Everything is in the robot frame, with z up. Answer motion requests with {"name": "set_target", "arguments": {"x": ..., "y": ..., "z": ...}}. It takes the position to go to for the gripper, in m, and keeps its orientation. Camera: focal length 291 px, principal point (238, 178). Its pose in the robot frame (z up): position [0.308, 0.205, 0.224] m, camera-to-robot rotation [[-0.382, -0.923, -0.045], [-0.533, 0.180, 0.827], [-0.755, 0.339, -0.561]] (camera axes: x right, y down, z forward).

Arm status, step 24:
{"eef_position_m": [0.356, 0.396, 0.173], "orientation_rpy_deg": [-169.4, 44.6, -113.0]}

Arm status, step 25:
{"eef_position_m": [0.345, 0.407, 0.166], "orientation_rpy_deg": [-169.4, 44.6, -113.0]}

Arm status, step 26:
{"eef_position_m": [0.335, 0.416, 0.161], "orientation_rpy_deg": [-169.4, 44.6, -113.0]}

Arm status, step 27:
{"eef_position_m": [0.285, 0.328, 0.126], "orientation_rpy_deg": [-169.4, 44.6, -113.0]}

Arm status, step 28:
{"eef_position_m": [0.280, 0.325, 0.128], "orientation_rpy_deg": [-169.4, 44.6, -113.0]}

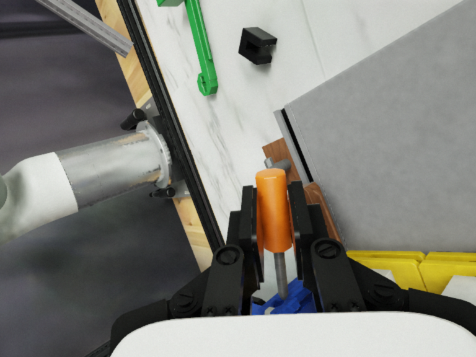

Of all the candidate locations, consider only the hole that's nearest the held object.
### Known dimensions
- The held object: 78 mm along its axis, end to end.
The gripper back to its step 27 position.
{"name": "set_target", "arguments": {"x": 0.285, "y": 0.328, "z": 0.126}}

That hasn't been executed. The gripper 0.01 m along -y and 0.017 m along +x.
{"name": "set_target", "arguments": {"x": 0.297, "y": 0.315, "z": 0.128}}

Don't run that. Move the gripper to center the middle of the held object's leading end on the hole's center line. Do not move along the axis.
{"name": "set_target", "arguments": {"x": 0.280, "y": 0.331, "z": 0.129}}
